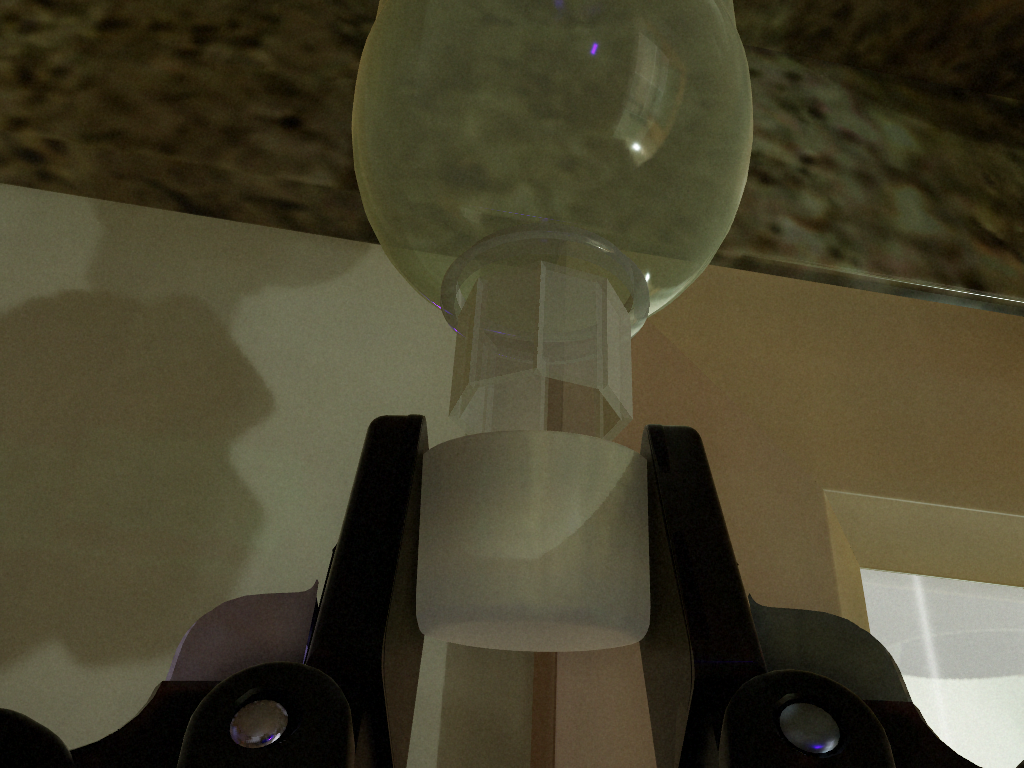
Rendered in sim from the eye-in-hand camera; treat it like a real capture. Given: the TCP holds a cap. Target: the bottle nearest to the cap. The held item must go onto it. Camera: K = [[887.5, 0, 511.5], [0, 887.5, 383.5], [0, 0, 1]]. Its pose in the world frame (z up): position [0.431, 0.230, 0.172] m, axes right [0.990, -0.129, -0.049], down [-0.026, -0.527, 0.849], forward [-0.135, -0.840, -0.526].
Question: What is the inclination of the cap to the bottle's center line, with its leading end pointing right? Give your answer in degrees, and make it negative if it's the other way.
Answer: -1
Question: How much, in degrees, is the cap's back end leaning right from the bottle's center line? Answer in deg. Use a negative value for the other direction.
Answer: 1
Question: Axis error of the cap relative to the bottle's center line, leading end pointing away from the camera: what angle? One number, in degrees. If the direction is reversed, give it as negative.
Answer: -8
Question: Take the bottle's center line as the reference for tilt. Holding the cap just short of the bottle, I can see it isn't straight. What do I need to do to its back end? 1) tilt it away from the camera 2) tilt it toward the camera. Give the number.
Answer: 2
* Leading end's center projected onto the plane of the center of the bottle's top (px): (537, 417)
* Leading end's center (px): (534, 471)
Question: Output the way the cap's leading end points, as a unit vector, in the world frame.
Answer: [0.00, 0.13, -0.99]
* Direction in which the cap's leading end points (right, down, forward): [0.04, -0.91, 0.41]
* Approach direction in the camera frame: [0.05, -0.85, 0.53]
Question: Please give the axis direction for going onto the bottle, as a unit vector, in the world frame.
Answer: [0.00, 0.00, -1.00]
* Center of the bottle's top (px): (539, 418)
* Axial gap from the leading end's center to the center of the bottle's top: 7 mm
